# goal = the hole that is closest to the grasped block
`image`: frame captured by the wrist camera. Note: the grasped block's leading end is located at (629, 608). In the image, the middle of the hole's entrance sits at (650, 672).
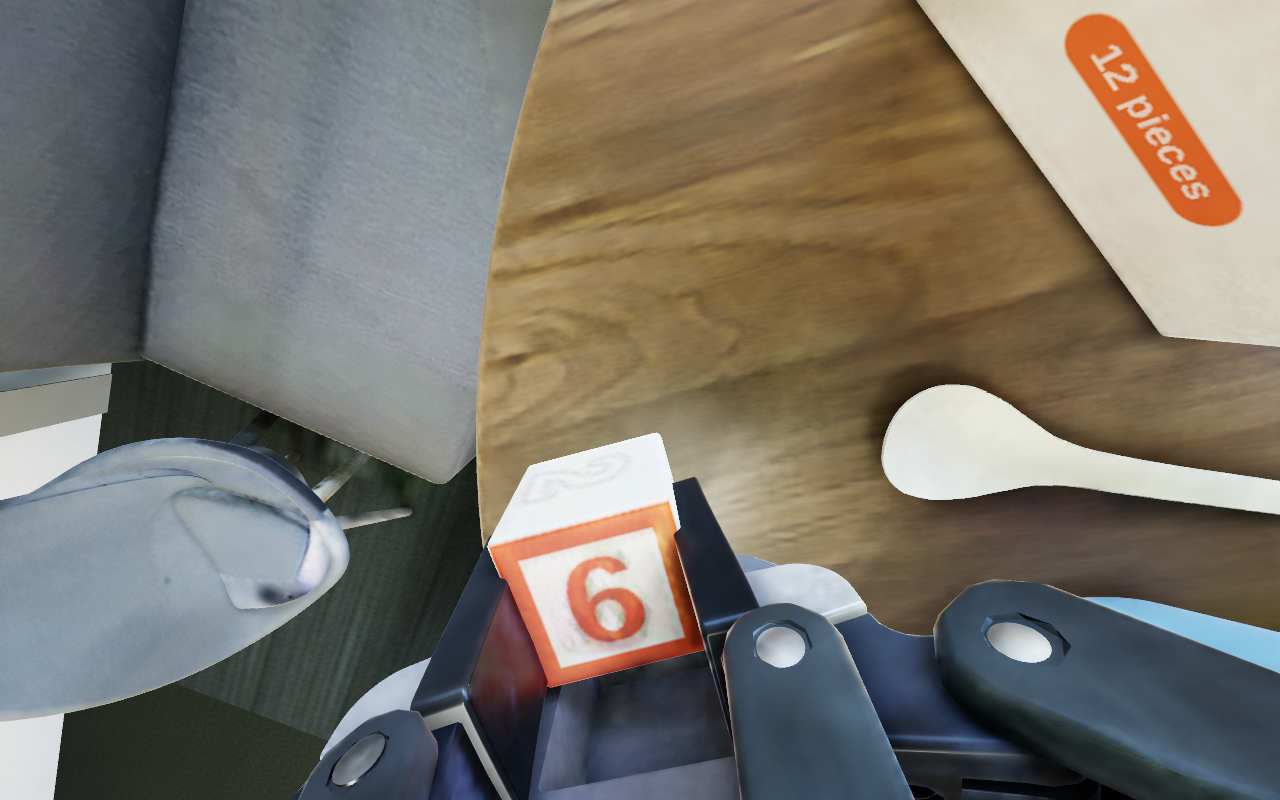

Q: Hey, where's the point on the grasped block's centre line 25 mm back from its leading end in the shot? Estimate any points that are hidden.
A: (594, 499)
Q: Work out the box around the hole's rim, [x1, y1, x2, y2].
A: [536, 590, 767, 793]
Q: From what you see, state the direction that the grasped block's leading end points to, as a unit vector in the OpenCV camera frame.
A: [0.26, 0.93, 0.26]
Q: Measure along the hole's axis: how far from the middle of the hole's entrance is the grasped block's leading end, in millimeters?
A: 5.3 mm
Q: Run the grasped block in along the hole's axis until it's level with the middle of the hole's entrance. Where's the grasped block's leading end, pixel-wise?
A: (636, 630)
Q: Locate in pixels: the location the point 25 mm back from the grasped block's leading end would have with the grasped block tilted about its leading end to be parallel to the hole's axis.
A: (595, 496)
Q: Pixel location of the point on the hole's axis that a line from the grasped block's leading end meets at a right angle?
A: (642, 648)
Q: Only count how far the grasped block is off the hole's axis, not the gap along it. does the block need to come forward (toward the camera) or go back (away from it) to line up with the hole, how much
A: forward, 11.6 mm
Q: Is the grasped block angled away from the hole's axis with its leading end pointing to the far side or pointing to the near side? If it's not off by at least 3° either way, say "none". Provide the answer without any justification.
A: none
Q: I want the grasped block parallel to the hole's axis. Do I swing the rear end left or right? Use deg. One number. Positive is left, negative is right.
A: -0.7
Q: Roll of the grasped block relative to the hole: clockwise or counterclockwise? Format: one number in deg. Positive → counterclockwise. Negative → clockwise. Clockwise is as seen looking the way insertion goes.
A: +2.2
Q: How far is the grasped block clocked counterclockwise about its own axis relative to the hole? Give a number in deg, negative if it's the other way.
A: +2.2
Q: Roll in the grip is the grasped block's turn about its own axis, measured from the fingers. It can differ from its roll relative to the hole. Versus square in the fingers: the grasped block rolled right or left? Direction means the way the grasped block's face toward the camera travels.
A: left
